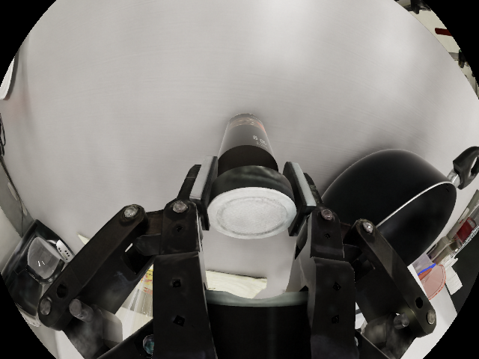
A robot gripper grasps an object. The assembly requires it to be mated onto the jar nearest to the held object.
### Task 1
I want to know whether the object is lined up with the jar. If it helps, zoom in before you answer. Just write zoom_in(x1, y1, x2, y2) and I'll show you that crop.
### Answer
zoom_in(180, 90, 350, 260)
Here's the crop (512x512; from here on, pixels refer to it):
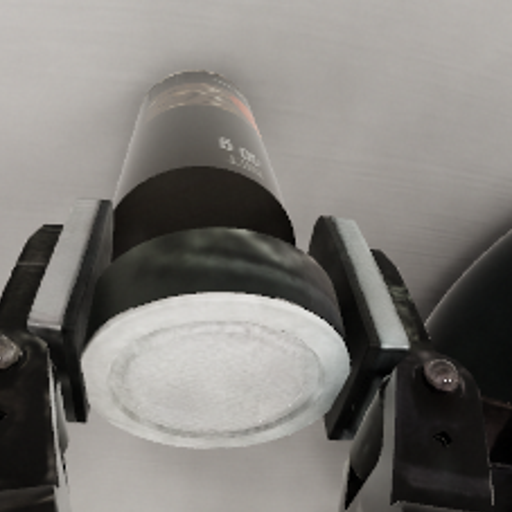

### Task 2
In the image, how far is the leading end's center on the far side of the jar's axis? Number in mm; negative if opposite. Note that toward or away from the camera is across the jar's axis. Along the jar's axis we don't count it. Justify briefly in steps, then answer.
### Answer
Leading end at [213, 322], jar at [199, 256]
Gap along the axis ≈ 26.3 mm
Pushed straight on, it lands at [208, 240]
Its miss has a component of 15.1 px to the near side
Scale that way ≈ 4.16 px/mm
Offset = 15.1 / 4.16 = 3.6 mm
Answer: -3.6

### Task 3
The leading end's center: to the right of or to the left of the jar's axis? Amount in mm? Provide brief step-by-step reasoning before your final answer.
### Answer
Leading end at [213, 322], jar at [199, 256]
Gap along the axis ≈ 26.3 mm
Pushed straight on, it lands at [208, 240]
Its miss has a component of 9.8 px right
Scale that way ≈ 4.89 px/mm
Offset = 9.8 / 4.89 = 2.0 mm
Answer: right, 2.0 mm

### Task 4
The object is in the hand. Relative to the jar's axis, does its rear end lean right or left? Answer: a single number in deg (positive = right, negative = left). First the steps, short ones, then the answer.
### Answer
Leading end at [213, 322]
10 mm back along its center line: [214, 373]
If it were straight, that would be at [215, 365]
The difference has a component of 1.0 px left
At about 6.72 px/mm, that's 1.0 / 6.72 = 0.1 mm
Its rear end leans asin(0.1 / 10) = 1° that way, so its leading end points right
Answer: -1

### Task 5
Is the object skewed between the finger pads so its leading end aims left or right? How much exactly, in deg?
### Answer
left, 1 deg

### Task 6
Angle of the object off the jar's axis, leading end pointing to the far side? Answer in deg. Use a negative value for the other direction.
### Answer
-11

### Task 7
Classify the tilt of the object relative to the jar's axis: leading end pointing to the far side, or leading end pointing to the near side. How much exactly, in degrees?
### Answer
near side, 11 deg
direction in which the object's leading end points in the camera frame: [0.02, -0.71, 0.71]
